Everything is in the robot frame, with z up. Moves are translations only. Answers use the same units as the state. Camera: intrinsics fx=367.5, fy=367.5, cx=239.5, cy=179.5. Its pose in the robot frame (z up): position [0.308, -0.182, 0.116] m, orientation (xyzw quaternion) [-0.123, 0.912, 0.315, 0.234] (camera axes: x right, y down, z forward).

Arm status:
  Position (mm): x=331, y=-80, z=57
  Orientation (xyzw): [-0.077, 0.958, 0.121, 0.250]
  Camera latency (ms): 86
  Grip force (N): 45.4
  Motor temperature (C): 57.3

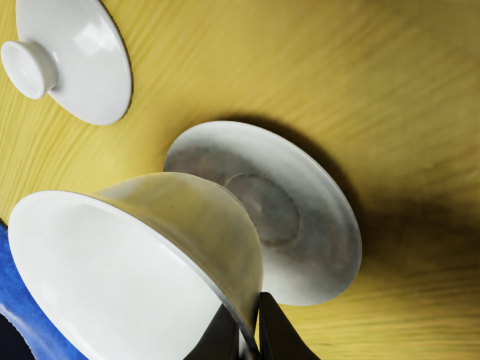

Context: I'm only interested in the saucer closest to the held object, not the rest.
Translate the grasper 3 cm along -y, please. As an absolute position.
x=331, y=-110, z=57

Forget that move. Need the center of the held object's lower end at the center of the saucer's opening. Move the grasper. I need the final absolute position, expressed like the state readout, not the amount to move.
x=319, y=-74, z=46
